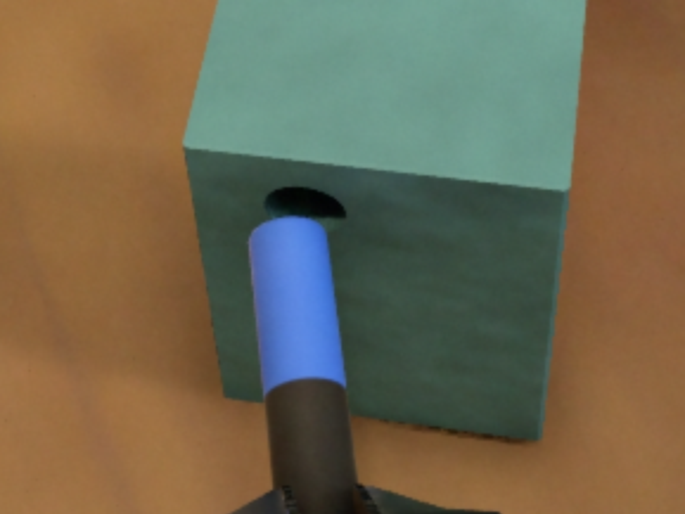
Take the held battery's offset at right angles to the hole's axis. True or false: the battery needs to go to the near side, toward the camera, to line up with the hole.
False
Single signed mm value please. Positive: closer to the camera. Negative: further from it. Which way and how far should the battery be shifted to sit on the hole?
-2.5
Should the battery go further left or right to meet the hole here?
right
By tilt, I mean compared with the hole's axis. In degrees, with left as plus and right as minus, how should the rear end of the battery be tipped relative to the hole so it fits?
+15°
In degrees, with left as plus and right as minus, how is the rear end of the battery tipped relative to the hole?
-15°
